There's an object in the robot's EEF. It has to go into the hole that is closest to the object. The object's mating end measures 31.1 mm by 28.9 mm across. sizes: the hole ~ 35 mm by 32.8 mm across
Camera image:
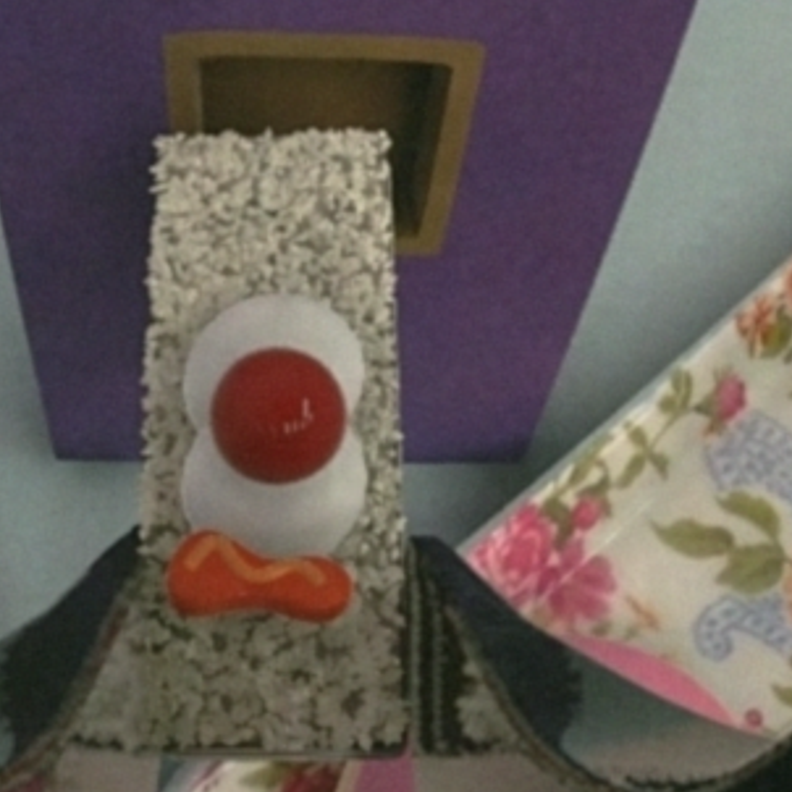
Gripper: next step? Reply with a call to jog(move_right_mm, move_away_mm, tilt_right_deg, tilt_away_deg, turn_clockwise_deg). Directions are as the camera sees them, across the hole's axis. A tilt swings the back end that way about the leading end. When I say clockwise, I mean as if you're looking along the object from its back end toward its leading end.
jog(4.9, 0.1, 1, -12, 7)

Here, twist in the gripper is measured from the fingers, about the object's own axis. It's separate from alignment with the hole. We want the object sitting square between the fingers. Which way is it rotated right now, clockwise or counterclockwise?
Right now it's rotated counterclockwise, by 5°.

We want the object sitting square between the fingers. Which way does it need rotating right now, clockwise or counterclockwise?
It needs rotating clockwise, by 5°.
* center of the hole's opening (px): (316, 153)
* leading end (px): (280, 187)
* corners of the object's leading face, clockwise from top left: (151, 129), (389, 119), (389, 237), (188, 245)
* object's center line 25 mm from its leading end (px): (280, 365)
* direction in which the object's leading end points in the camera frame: [-0.01, -0.89, 0.45]
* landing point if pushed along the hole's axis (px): (279, 154)
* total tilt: 12°
